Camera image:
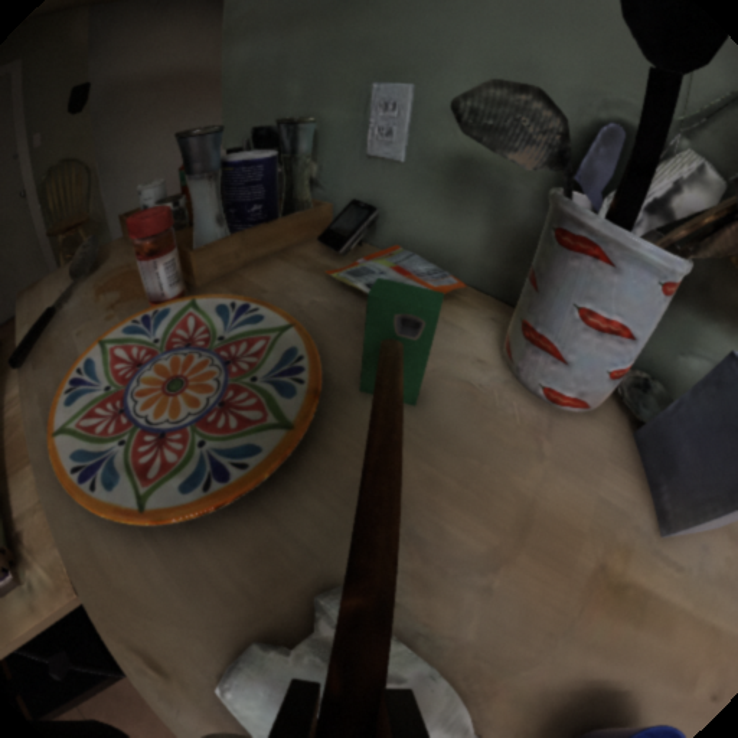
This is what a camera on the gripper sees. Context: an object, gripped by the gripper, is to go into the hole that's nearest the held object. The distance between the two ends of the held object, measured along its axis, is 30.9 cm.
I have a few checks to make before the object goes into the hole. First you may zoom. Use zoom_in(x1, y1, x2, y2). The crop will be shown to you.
zoom_in(320, 270, 470, 420)
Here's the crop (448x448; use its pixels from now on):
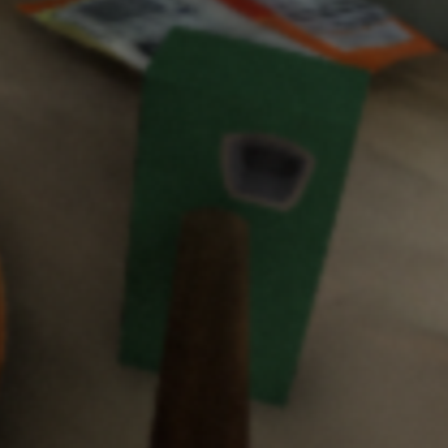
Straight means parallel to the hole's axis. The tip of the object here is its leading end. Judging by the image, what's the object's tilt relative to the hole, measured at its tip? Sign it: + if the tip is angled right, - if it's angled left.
-8.5°
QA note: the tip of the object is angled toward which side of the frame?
Left
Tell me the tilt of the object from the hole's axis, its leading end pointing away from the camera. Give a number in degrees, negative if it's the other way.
+12.5
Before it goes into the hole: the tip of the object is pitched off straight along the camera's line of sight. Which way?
Away from the lens
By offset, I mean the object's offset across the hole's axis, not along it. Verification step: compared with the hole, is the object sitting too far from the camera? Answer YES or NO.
YES
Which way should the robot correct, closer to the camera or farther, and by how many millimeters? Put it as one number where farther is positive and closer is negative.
-8 mm
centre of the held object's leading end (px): (213, 232)
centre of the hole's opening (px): (264, 170)
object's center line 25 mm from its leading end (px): (208, 292)
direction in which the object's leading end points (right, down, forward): [0.09, -0.53, 0.84]
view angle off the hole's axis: 35.7 deg
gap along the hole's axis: 0.018 m
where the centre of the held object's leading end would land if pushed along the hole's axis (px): (231, 187)
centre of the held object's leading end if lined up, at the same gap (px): (248, 215)
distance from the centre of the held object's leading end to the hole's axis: 0.010 m
